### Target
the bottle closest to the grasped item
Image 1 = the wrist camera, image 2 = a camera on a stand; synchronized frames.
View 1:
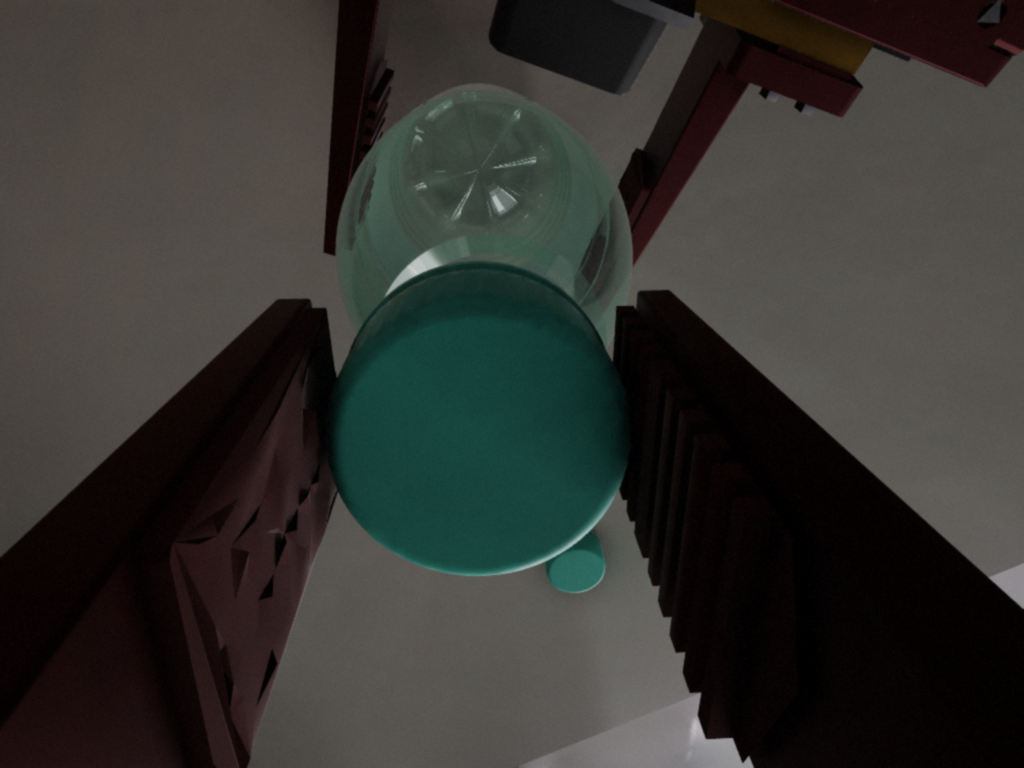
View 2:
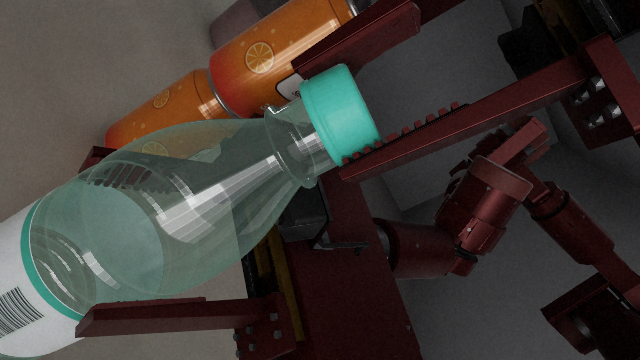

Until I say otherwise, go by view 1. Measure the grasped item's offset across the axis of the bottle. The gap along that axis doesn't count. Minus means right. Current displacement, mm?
1.8 mm
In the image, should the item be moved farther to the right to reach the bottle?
Yes
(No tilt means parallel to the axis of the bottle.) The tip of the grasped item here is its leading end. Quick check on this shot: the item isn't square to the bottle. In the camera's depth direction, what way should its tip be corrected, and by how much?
Toward the camera, 5°
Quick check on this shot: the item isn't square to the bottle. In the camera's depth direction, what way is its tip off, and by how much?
Away from the camera, 5°
